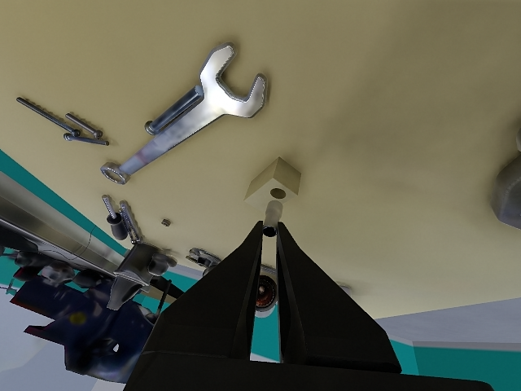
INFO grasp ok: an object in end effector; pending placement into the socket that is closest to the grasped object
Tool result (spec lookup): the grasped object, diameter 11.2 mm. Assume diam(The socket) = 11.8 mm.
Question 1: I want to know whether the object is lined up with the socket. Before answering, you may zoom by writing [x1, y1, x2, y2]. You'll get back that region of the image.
[210, 180, 310, 280]
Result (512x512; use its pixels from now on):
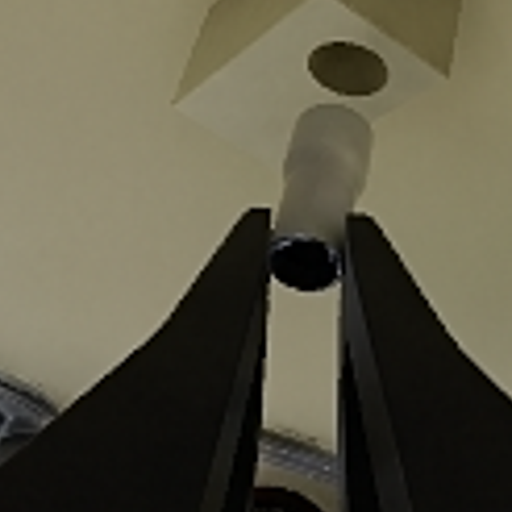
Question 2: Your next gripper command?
Swing the object's tail end 15 deg away from the camera, pivoting on its leading end. Move the object 0.18 cm towards the camera. Then push it straight in.
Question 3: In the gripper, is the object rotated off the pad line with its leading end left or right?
Right
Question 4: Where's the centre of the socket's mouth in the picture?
[348, 69]
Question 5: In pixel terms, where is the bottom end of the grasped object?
[333, 134]
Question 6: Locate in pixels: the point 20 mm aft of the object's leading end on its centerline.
[310, 236]
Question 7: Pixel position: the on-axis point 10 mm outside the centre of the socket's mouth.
[334, 124]
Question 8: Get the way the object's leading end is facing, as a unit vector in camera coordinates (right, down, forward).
[0.20, -0.57, 0.80]
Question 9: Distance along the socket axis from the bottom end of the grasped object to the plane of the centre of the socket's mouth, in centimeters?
1.04 cm
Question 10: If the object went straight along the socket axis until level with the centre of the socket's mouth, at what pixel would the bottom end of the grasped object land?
[347, 78]
